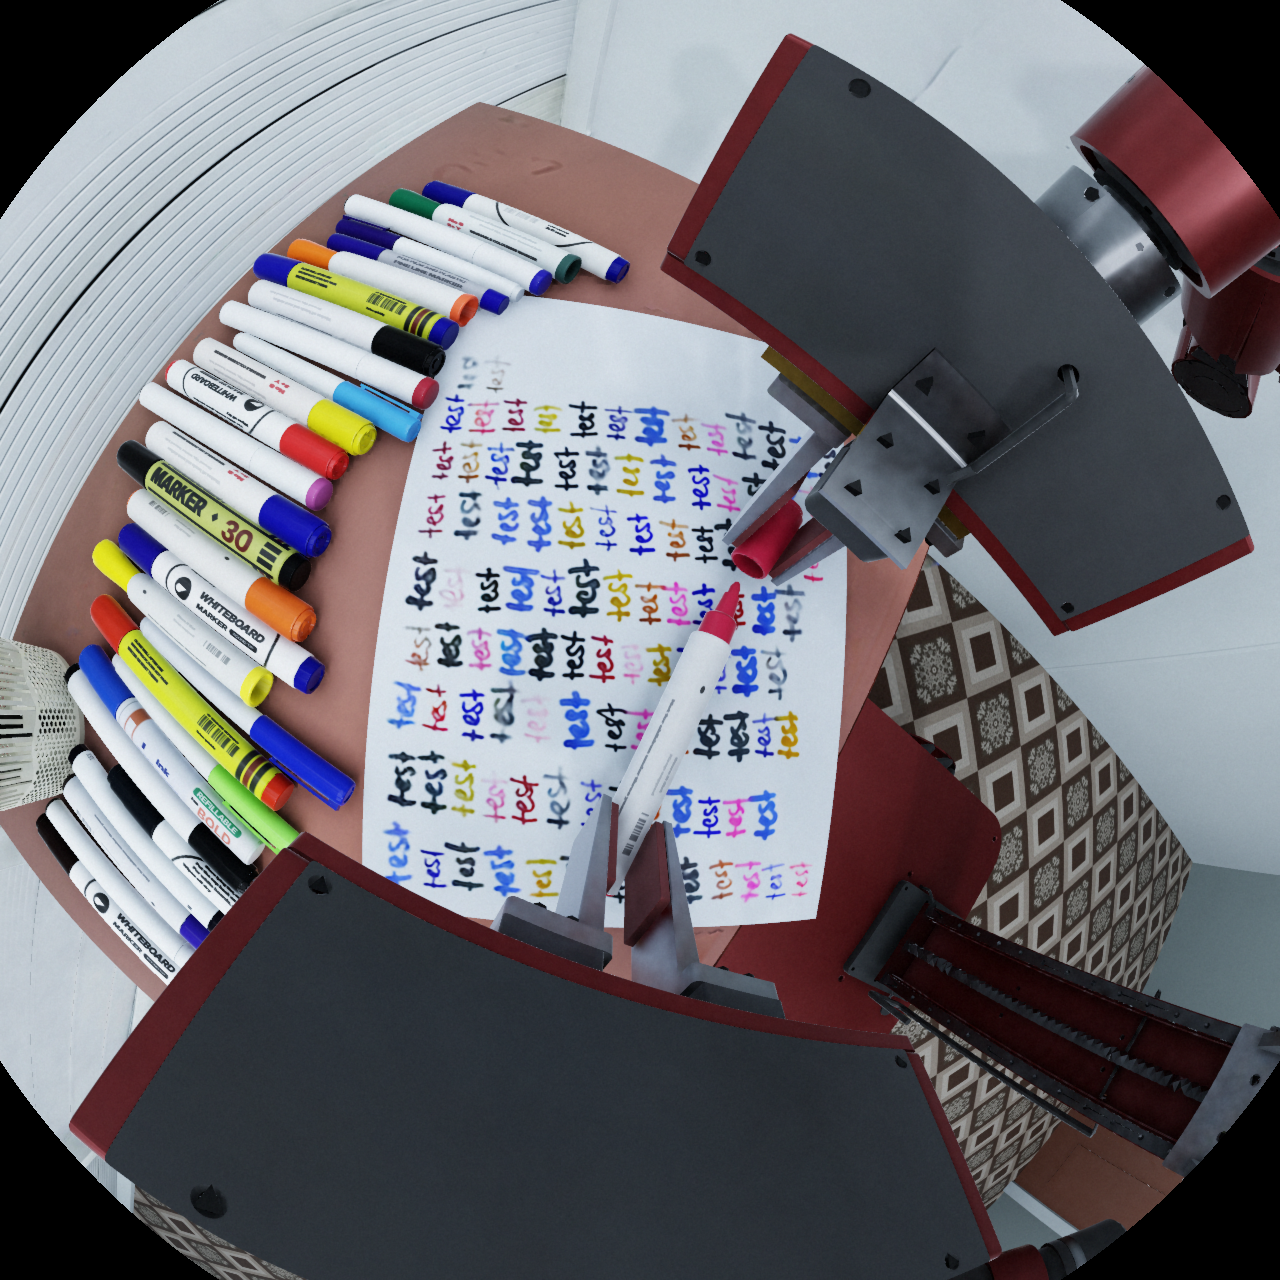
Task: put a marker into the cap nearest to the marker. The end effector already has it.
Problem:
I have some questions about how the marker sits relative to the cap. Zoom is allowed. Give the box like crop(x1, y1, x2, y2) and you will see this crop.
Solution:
crop(670, 530, 810, 670)
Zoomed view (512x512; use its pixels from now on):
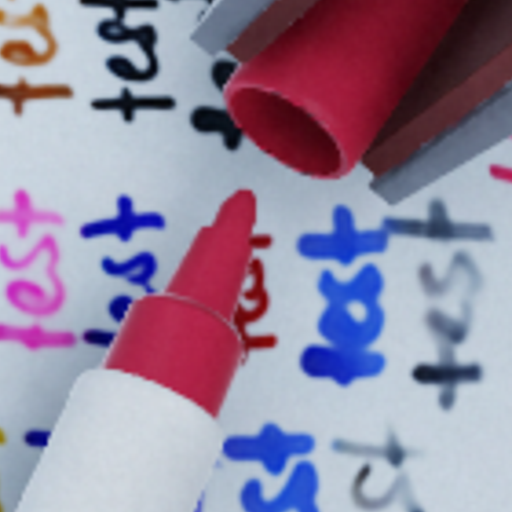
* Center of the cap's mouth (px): (285, 132)
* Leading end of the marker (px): (249, 188)
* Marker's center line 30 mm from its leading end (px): (140, 432)
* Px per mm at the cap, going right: 9.4
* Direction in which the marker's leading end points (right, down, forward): [0.43, -0.88, 0.22]
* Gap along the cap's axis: 5.7 mm
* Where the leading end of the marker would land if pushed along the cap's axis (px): (277, 148)
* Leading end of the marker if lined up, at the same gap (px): (257, 172)
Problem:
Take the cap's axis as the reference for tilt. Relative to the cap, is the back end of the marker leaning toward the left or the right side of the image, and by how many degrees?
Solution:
Toward the right side, 10 degrees
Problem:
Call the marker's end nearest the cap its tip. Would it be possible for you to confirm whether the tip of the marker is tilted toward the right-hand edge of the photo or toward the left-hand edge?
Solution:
It is tilted toward the left-hand edge.
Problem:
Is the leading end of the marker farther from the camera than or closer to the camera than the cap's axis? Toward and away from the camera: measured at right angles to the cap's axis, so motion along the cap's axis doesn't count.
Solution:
Farther
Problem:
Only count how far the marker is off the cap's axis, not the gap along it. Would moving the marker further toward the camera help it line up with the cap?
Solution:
Yes
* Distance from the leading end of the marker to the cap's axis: 4.9 mm
